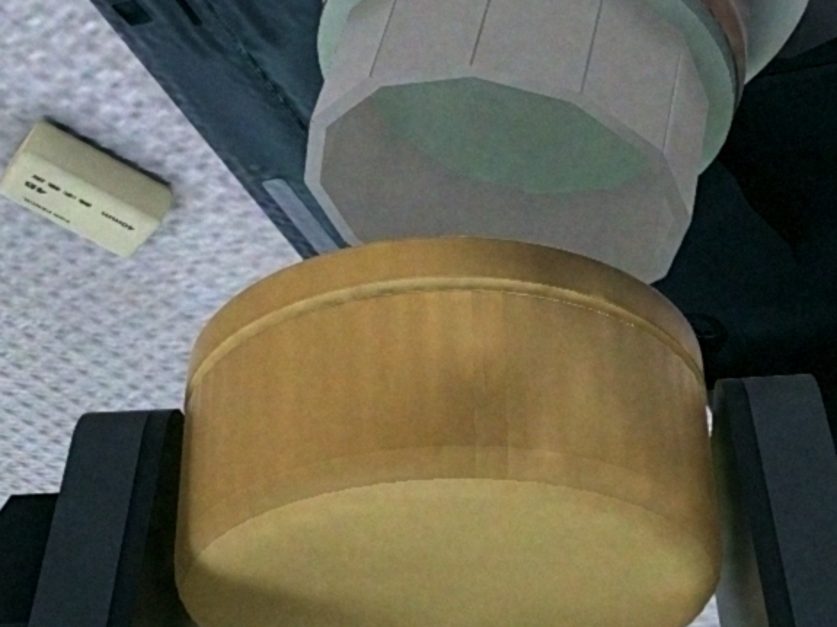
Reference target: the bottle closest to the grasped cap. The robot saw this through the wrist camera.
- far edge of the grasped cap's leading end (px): [417, 497]
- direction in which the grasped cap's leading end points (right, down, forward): [-0.03, -0.79, 0.61]
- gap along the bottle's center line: 19.1 mm
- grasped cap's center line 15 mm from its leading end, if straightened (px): [400, 558]
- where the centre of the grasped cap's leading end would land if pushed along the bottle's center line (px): [494, 195]
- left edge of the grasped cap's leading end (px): [187, 370]
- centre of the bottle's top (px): [491, 200]
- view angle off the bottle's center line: 53°
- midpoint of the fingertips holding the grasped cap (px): [454, 525]
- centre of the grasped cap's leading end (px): [446, 383]
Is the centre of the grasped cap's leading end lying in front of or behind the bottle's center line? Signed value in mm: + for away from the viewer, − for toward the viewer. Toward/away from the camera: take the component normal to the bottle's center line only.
-0.8
